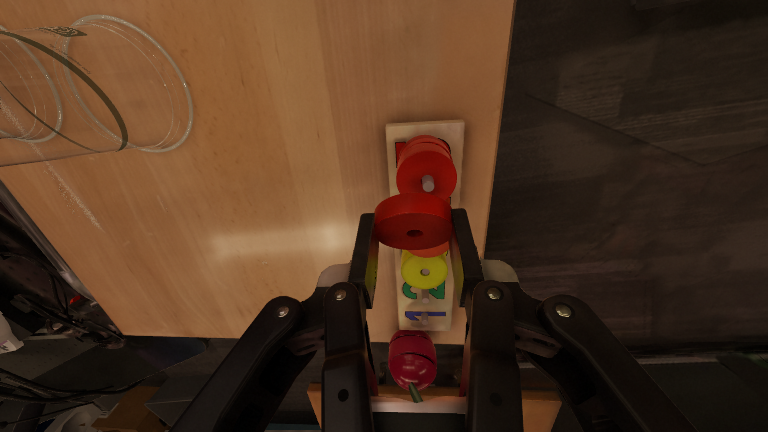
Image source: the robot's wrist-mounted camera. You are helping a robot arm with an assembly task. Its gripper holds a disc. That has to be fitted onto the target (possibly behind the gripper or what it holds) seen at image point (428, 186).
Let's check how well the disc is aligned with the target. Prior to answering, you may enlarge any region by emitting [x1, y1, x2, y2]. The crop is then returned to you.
[380, 150, 490, 260]
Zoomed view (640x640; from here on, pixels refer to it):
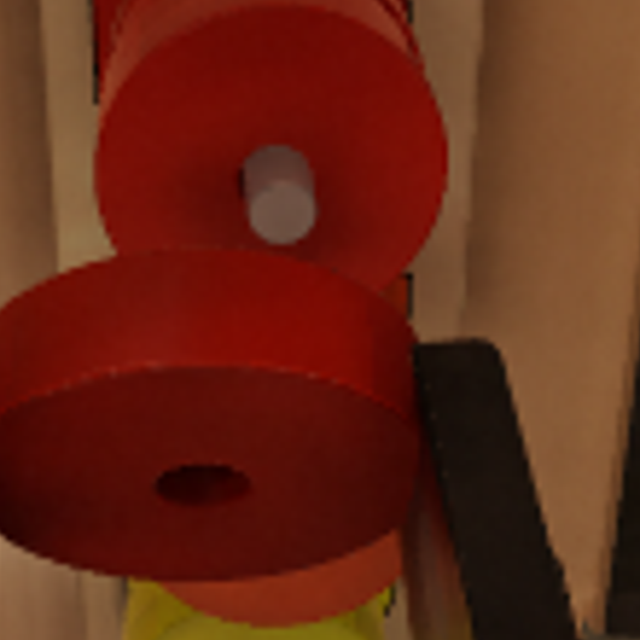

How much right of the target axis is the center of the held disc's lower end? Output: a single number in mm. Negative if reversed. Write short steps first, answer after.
Leading end at [191, 377], target at [283, 215]
Gap along the axis ≈ 33.8 mm
Pushed straight on, it lands at [188, 213]
Its miss has a component of 94.3 px left
Scale that way ≈ 10.13 px/mm
Offset = 94.3 / 10.13 = 9.3 mm
Answer: -9.3

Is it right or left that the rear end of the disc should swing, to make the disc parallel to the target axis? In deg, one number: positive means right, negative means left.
+2

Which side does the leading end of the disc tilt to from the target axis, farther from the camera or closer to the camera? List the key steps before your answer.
If it were straight, the disc would be seen about 29° from end-on
It's seen about 59° from end-on
Its rear end leans 59 - 29 = 30° farther from the camera, so its leading end points closer to the camera
Answer: Closer

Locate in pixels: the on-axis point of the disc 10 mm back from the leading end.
[193, 486]

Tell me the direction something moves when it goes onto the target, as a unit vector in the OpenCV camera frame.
[0.08, -0.49, 0.87]

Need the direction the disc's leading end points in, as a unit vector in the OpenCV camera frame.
[0.03, -0.86, 0.51]

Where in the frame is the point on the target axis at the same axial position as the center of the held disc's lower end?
[307, 379]

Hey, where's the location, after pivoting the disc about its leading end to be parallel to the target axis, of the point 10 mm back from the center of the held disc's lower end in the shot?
[192, 440]

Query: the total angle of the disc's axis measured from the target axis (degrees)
30

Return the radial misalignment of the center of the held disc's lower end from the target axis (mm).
9.4
